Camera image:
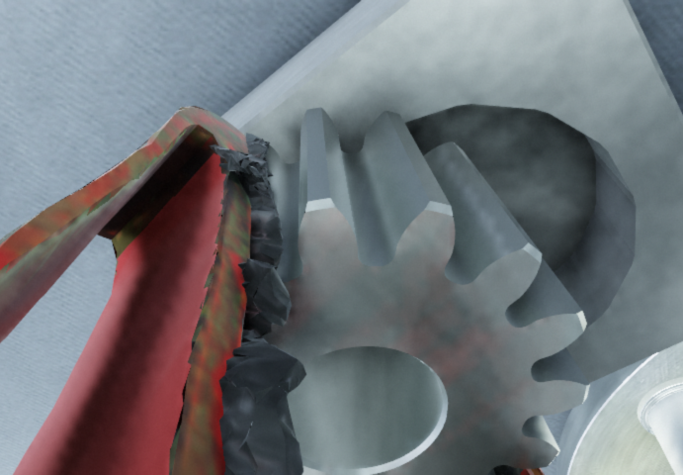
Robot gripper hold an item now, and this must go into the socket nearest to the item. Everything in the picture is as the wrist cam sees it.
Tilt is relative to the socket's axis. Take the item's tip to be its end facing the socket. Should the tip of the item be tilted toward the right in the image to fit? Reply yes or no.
yes
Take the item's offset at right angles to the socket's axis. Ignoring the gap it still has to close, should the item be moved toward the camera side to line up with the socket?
No
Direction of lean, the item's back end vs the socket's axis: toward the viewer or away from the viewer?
toward
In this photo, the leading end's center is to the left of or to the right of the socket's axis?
left
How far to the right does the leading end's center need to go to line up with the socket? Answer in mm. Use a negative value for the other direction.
+17.0
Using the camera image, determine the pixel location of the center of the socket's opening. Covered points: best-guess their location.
[469, 261]
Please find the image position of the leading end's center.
[342, 266]
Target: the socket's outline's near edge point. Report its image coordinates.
[467, 104]
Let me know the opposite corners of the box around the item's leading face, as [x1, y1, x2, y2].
[174, 105, 501, 387]
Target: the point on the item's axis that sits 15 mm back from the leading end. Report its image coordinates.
[351, 339]
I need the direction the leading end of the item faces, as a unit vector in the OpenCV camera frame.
[-0.09, -0.47, 0.88]
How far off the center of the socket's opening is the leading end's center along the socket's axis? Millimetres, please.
4.7 mm
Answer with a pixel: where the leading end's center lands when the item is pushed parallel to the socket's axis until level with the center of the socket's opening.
[344, 246]
